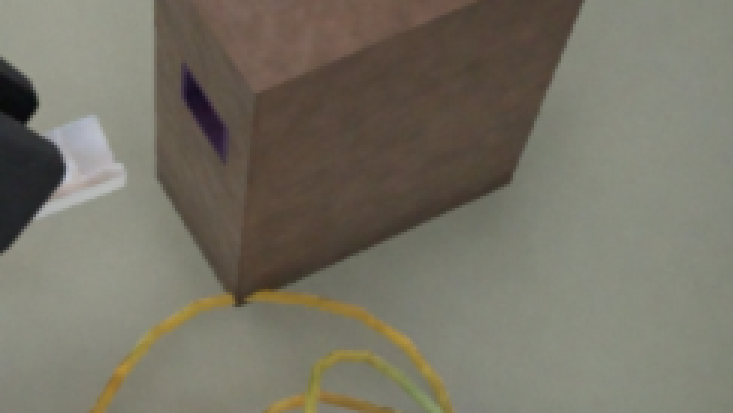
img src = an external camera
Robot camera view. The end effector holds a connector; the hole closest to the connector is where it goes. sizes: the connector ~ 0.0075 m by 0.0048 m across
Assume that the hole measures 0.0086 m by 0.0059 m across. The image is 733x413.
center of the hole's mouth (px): (204, 113)
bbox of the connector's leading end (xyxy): [99, 113, 126, 184]
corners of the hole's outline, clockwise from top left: (185, 67), (224, 126), (222, 158), (184, 100)
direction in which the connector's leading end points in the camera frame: [0.93, -0.35, 0.10]
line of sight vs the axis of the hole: 73 degrees
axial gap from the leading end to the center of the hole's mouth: 10.5 mm
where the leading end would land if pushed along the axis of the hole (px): (202, 110)

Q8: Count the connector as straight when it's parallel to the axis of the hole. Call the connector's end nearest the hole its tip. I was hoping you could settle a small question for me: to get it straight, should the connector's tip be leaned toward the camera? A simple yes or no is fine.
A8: No

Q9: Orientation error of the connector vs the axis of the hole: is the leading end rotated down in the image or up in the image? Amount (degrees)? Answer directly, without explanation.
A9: 2 degrees down

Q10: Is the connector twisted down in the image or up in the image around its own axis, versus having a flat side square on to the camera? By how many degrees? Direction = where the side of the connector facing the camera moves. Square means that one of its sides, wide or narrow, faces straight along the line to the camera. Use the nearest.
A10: 16 degrees up

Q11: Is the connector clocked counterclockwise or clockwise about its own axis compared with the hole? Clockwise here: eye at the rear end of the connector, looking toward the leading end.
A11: clockwise

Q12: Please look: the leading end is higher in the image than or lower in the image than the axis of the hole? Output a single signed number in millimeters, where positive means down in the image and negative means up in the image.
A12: -0.3

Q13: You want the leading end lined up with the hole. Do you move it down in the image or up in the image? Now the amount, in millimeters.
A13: 0.3 mm down
